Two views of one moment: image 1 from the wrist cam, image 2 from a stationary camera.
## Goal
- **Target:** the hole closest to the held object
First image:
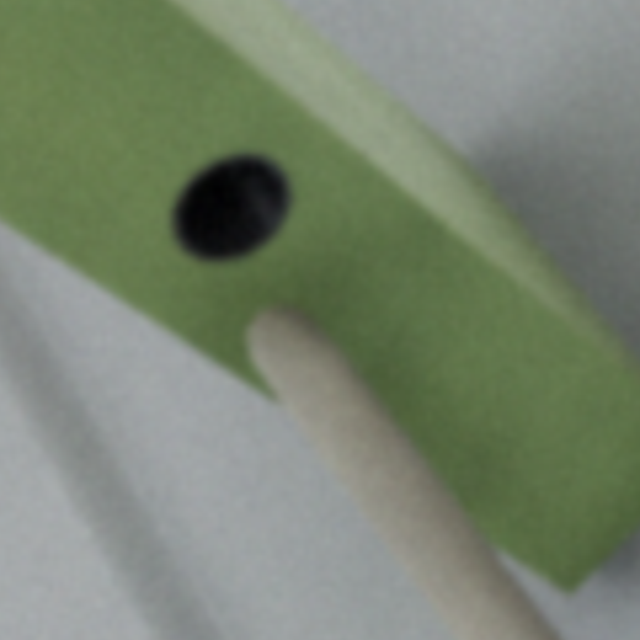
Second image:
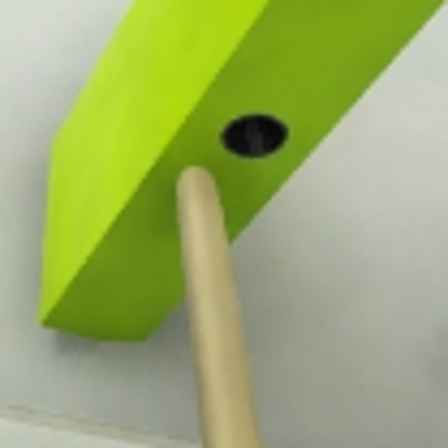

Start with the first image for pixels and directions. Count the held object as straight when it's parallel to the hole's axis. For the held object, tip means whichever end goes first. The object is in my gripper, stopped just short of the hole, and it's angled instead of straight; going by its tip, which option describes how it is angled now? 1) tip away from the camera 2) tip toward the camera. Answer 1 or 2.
1
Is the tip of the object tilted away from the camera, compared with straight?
Yes
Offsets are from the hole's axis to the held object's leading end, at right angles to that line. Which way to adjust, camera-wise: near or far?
Near.
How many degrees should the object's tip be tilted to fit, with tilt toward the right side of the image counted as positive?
-1.9°
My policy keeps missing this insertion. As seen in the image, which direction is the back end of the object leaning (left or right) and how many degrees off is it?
Left, 1.9 degrees
